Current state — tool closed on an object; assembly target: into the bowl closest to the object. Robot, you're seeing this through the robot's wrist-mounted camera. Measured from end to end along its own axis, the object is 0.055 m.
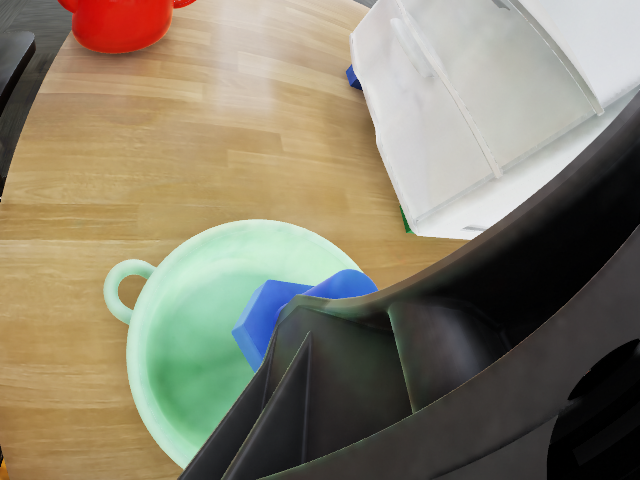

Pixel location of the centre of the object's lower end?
(281, 335)
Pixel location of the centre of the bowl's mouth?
(281, 357)
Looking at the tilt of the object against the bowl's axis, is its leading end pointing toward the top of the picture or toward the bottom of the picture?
down
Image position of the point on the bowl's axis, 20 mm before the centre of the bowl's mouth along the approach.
(298, 356)
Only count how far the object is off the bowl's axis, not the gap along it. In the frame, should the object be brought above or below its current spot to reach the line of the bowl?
Below
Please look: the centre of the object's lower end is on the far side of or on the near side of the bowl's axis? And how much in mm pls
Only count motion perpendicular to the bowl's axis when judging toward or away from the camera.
6 mm to the near side
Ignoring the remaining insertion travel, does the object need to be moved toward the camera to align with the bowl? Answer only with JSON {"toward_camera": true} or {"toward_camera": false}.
{"toward_camera": false}
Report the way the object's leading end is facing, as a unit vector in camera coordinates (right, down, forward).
[-0.57, 0.45, 0.69]
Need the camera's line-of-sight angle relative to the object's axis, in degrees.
31
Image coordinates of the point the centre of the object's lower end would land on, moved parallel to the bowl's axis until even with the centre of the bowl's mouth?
(267, 338)
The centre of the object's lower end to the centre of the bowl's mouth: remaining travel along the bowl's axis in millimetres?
18 mm
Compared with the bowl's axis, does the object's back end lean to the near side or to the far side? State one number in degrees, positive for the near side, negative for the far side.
-7
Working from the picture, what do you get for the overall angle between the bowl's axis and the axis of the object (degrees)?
10
